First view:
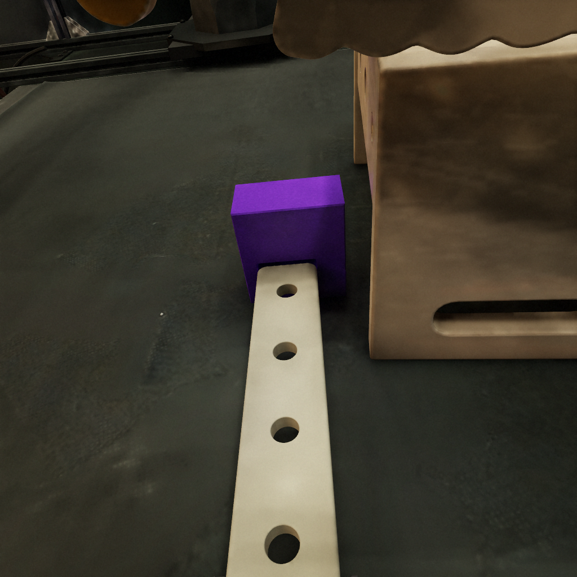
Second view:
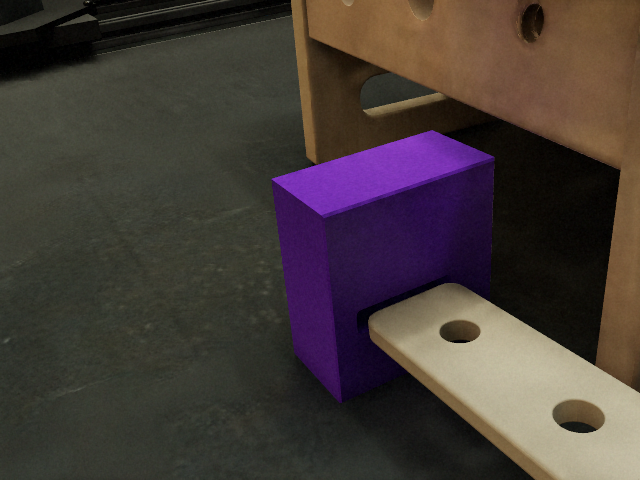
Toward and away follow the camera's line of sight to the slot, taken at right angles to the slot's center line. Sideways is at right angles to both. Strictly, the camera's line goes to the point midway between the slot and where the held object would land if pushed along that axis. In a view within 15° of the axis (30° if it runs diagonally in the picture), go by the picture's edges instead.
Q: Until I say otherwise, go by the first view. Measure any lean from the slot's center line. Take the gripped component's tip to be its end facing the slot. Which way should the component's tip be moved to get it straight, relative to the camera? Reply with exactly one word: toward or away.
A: toward
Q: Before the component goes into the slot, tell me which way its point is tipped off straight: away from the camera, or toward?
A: Away
